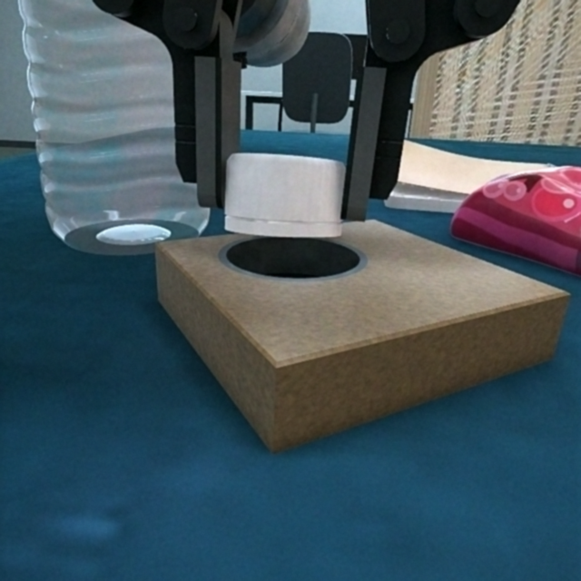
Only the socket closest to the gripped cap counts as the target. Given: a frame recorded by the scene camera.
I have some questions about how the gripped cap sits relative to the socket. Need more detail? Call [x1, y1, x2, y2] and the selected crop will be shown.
[150, 70, 430, 350]
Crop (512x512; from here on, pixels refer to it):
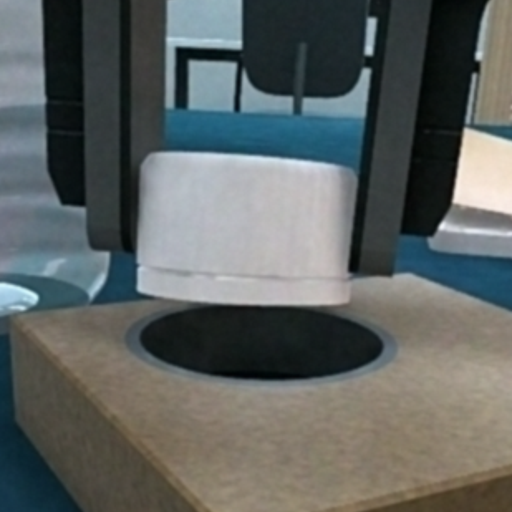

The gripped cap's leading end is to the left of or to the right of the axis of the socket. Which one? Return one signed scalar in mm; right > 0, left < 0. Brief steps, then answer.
Bottom at x=242, y=298, socket at x=261, y=338
Gap along the axis ≈ 5.9 mm
Pushed straight in, it lands at x=241, y=335
Its miss has a component of 20.7 px left
Scale that way ≈ 6.46 px/mm
Offset = 20.7 / 6.46 = 3.2 mm
So: -3.2

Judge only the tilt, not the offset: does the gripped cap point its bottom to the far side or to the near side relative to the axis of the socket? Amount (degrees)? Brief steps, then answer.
If it were straight, the gripped cap would be seen about 74° from end-on
It's seen about 85° from end-on
Its rear end leans 85 - 74 = 11° to the far side, so its bottom points to the near side
So: 11° to the near side

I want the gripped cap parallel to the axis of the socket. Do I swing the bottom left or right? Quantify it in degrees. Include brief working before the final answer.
Bottom at x=242, y=298
20 mm back along its center line: x=252, y=164
If it were straight, that would be at x=247, y=164
The difference has a component of 4.4 px right
At about 6.84 px/mm, that's 4.4 / 6.84 = 0.6 mm
Its rear end leans asin(0.6 / 20) = 2° that way, so its bottom points left
So: 2° right
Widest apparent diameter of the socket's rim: 244 px
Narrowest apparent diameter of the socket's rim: 76 px
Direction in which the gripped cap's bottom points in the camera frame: [-0.08, 0.98, 0.21]
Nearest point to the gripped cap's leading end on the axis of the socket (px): x=263, y=301
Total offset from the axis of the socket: 3.3 mm
